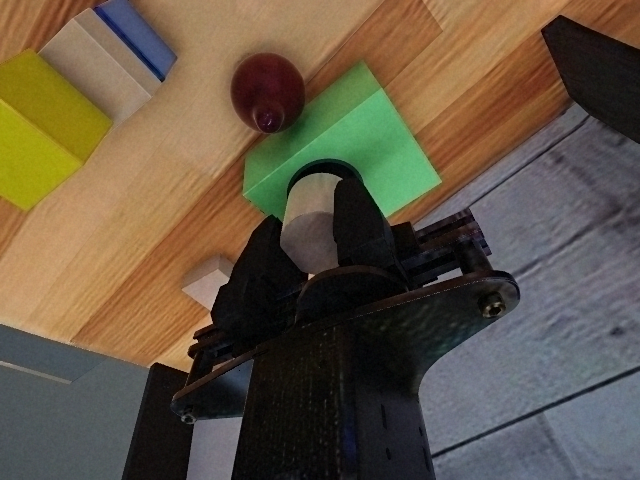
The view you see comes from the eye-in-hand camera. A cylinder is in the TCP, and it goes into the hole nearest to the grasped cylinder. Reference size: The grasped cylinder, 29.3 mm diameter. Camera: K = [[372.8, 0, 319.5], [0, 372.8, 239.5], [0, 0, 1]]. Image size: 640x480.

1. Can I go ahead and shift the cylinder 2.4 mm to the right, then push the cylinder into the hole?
Not yet. Tilt the cylinder's back end 7.2° to the right and 5.9° away from the viewer, pivoting on its leading end. Then make that move, and push it straight in.
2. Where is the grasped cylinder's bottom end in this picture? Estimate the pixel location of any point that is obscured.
(322, 203)
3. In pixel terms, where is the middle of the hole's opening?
(325, 193)
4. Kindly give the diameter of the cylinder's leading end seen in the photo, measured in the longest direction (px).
68
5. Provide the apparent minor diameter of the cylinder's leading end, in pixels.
59
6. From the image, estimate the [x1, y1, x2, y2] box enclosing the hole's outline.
[291, 162, 360, 221]
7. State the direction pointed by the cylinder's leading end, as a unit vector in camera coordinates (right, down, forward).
[0.03, -0.59, 0.80]
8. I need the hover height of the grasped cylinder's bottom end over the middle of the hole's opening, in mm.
7.5
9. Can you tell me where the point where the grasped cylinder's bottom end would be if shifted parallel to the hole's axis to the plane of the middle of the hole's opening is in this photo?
(320, 193)
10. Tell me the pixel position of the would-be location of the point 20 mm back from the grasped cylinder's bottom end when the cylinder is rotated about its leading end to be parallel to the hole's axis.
(328, 233)
